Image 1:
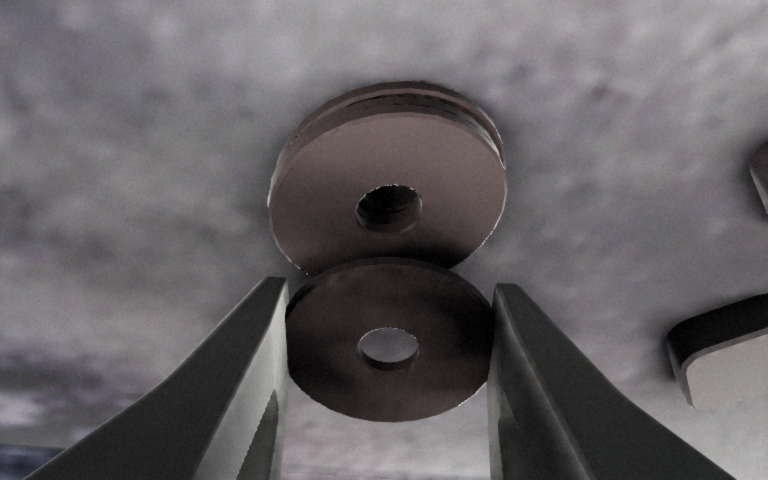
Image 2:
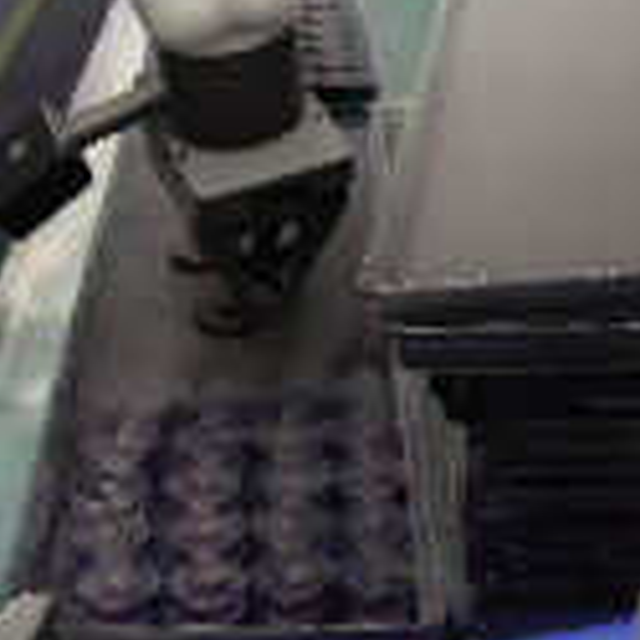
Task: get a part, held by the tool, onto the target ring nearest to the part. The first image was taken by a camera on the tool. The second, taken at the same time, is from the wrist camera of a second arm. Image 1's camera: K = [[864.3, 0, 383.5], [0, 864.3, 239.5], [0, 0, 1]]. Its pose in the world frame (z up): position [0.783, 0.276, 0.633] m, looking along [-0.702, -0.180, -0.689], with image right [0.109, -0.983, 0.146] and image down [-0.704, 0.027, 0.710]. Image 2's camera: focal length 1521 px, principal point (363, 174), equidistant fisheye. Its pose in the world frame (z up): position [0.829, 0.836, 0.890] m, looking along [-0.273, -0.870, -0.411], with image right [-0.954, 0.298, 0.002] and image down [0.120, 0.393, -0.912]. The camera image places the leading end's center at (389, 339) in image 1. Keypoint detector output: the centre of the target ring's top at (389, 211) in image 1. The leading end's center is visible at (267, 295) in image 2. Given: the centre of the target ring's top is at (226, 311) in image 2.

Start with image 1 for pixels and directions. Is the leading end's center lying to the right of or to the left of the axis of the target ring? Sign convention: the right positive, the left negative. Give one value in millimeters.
-3.3
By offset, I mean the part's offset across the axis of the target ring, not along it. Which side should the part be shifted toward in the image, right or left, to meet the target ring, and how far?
Right, 3.3 mm
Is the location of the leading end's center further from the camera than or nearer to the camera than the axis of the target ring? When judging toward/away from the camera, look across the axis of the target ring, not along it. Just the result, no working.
further
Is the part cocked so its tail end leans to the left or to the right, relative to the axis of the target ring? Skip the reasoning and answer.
left
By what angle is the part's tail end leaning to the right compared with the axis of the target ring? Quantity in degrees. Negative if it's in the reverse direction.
-8
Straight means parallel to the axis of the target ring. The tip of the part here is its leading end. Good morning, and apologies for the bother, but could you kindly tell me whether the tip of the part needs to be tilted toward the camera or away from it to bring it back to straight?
Toward
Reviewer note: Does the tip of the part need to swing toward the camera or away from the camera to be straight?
The tip needs to swing 9° toward the camera.
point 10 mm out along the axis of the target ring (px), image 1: (402, 271)
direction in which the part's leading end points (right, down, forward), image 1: [0.02, -0.62, 0.79]
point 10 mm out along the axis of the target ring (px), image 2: (225, 291)
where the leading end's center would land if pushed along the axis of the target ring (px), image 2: (267, 304)
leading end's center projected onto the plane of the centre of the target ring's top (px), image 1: (384, 313)
